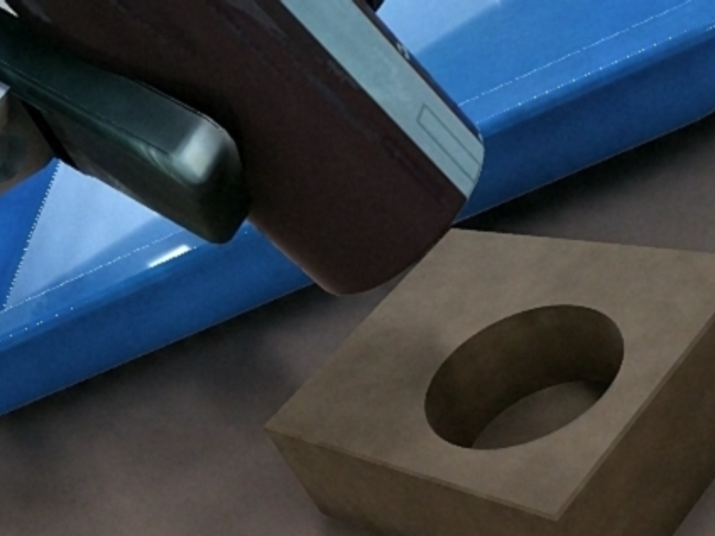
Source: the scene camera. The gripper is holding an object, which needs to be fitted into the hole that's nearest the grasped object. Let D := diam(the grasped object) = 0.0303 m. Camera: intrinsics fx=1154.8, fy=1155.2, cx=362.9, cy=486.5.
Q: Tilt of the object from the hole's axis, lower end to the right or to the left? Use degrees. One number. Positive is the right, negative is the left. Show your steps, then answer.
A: Lower end at (401, 211)
30 mm back along its center line: (245, 56)
If it were straight, that would be at (302, 12)
The difference has a component of 70.8 px to the left
At about 8.09 px/mm, that's 70.8 / 8.09 = 8.8 mm
Its top leans asin(8.8 / 30) = 17° that way, so its lower end points to the right
Final answer: 17
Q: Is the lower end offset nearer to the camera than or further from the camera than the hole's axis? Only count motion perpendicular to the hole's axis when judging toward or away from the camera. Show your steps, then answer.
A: Lower end at (401, 211), hole at (521, 373)
Gap along the axis ≈ 35.9 mm
Pushed straight in, it lands at (493, 397)
Its miss has a component of 8.7 px nearer to the camera
Scale that way ≈ 3.74 px/mm
Offset = 8.7 / 3.74 = 2.3 mm
Final answer: nearer
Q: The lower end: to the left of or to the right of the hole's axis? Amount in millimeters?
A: left, 5.5 mm
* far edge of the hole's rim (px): (495, 322)
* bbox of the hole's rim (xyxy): [424, 305, 624, 449]
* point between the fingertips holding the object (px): (301, 89)
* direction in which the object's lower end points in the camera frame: [0.67, 0.52, 0.54]
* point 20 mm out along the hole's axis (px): (474, 275)
